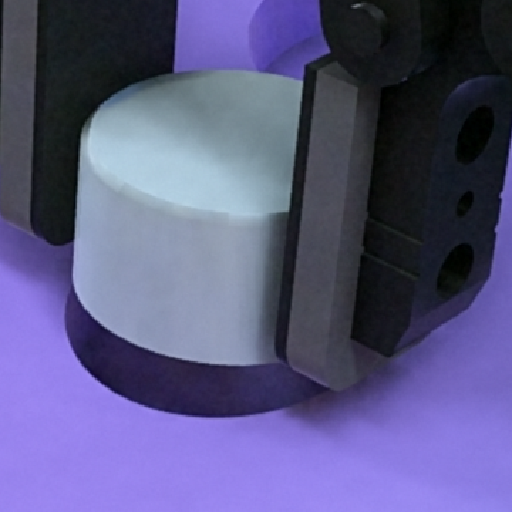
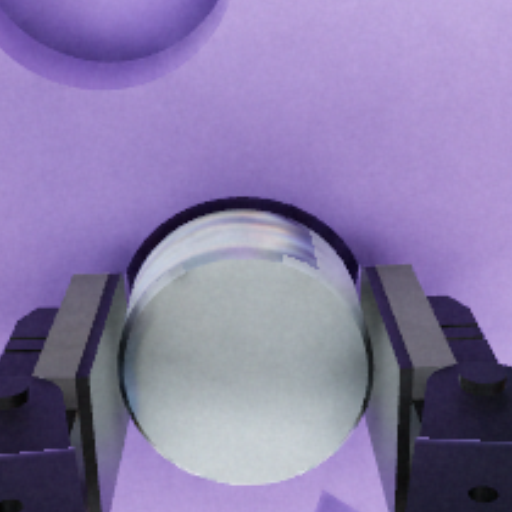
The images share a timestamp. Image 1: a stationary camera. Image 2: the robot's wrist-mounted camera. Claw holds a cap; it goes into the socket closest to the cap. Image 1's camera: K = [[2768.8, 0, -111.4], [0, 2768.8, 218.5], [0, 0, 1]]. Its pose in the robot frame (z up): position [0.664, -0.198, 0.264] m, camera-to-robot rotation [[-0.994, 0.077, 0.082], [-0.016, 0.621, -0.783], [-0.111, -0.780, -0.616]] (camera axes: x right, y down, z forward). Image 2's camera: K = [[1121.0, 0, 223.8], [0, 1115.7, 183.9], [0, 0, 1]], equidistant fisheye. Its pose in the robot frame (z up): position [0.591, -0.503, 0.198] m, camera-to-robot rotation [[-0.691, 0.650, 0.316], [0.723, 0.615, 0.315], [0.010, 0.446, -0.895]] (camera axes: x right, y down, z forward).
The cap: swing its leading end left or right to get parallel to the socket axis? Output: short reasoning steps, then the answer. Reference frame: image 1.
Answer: Leading end at [222, 280]
10 mm back along its center line: [229, 203]
If it were straight, that would be at [219, 210]
The difference has a component of 10.9 px right
At about 9.13 px/mm, that's 10.9 / 9.13 = 1.2 mm
Its tail end leans asin(1.2 / 10) = 7° that way, so its leading end points left
Answer: right
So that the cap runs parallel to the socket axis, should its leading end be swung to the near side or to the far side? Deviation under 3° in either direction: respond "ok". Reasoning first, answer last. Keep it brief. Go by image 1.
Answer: If it were straight, the cap would be seen about 50° from end-on
It's seen about 58° from end-on
Its tail end leans 58 - 50 = 8° to the far side, so its leading end points to the near side
Answer: far side
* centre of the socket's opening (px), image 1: [224, 306]
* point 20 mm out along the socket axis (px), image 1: [217, 166]
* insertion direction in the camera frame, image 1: [0.11, 0.78, 0.62]
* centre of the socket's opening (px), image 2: [244, 308]
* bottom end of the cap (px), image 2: [244, 322]
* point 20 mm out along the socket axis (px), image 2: [248, 389]
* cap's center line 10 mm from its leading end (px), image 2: [245, 351]
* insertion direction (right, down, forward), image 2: [-0.01, -0.45, 0.90]
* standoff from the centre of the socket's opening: 3.8 mm
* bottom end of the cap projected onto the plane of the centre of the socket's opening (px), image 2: [243, 308]
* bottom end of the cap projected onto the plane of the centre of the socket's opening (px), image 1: [223, 305]
